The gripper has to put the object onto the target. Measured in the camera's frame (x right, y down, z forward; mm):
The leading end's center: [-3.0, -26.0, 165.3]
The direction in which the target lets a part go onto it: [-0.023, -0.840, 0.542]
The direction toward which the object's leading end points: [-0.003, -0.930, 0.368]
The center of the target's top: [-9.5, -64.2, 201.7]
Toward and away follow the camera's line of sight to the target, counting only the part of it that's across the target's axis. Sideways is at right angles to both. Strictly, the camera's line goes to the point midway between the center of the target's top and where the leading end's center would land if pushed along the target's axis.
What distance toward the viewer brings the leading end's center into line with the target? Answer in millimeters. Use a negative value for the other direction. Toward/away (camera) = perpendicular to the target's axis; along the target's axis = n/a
-10.0
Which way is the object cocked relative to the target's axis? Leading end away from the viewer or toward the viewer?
toward
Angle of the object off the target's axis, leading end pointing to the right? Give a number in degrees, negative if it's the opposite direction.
1
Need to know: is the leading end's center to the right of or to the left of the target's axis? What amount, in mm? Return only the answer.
5.0 mm right
